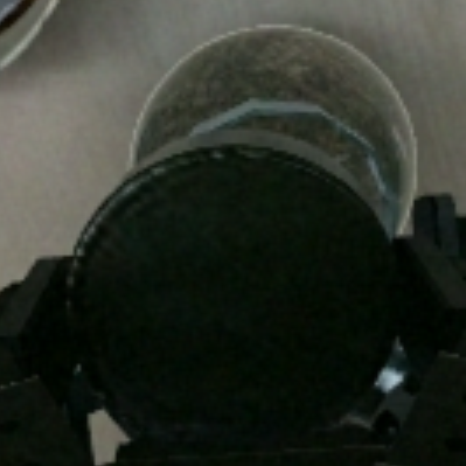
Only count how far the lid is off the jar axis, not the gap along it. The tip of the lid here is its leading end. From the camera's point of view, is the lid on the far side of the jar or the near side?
The far side
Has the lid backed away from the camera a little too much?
Yes
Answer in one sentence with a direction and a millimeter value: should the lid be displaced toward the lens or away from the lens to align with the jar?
It should be displaced 1.8 mm toward the lens.
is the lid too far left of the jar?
yes
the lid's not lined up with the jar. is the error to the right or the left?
to the left
